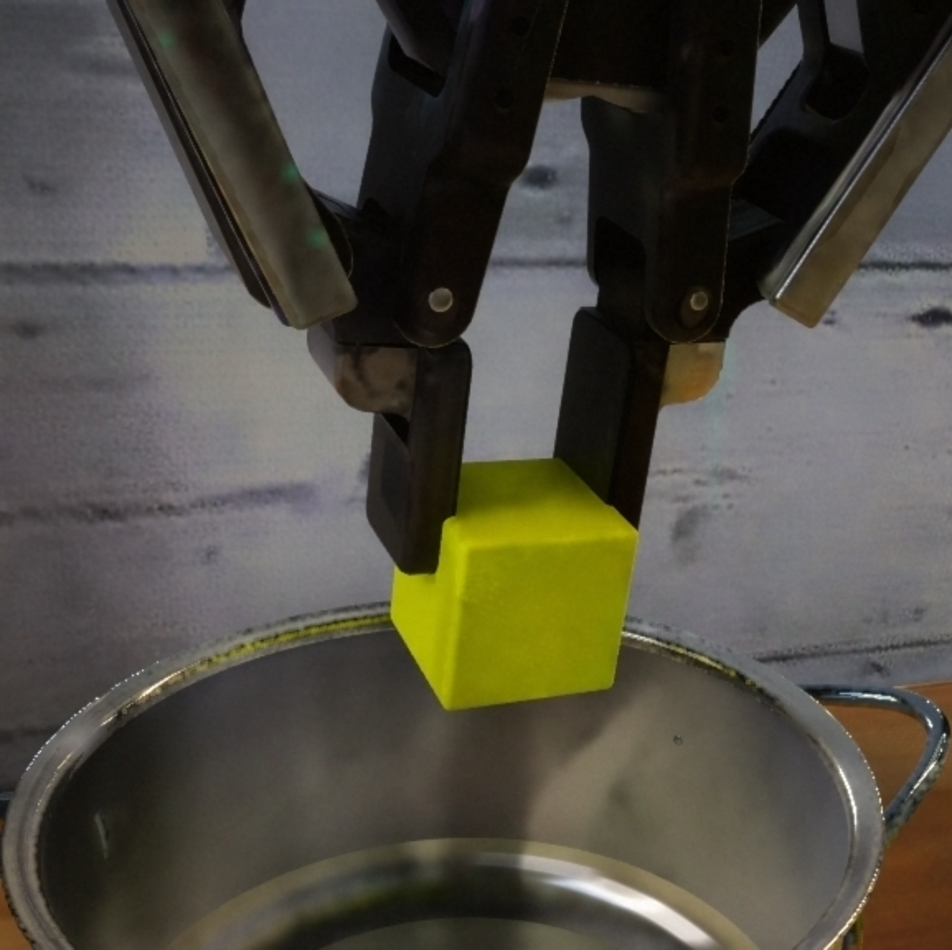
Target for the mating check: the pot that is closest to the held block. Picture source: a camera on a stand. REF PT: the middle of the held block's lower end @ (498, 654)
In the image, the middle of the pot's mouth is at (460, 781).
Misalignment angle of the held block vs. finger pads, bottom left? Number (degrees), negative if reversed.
0
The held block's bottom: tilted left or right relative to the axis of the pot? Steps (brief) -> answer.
Bottom at (498, 654)
20 mm back along its center line: (513, 548)
If it were straight, that would be at (500, 542)
The difference has a component of 12.5 px right
At about 6.21 px/mm, that's 12.5 / 6.21 = 2.0 mm
Its tail end leans asin(2.0 / 20) = 6° that way, so its bottom points left
So: left
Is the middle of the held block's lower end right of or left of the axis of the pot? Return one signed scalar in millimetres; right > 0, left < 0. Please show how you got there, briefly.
Bottom at (498, 654), pot at (460, 781)
Gap along the axis ≈ 11.7 mm
Pushed straight in, it lands at (497, 716)
Its miss has a component of 36.7 px right
Scale that way ≈ 6.19 px/mm
Offset = 36.7 / 6.19 = 5.9 mm
So: 5.9
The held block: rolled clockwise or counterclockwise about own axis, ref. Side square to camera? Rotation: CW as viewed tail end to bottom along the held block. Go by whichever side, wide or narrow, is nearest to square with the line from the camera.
counterclockwise
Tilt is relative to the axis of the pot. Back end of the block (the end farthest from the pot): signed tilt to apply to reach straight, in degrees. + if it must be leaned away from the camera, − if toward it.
5°
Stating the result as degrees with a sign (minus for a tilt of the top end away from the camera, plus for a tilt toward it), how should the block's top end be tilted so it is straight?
-5°
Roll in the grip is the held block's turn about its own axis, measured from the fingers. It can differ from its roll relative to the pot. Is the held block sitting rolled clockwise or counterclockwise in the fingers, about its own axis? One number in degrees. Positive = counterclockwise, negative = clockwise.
0
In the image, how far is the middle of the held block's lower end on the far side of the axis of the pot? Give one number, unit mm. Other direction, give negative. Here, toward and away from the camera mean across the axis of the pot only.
20.5
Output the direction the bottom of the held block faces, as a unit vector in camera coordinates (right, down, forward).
[-0.16, 0.91, 0.39]
